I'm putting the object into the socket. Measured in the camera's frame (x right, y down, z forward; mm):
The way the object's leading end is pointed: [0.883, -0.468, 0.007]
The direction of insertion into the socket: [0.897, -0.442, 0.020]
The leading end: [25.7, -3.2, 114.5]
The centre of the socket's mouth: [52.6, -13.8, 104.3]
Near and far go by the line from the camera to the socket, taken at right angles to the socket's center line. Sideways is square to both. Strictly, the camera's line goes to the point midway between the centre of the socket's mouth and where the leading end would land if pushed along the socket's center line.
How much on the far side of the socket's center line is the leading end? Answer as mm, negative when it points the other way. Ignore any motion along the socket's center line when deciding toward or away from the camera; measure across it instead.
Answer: 10.5
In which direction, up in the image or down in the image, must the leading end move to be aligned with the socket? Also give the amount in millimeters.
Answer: Down, 3.3 mm
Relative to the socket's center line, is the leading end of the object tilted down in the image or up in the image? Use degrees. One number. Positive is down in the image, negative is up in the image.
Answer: -2
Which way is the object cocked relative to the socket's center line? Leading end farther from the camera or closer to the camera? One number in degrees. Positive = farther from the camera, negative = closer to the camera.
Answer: -1
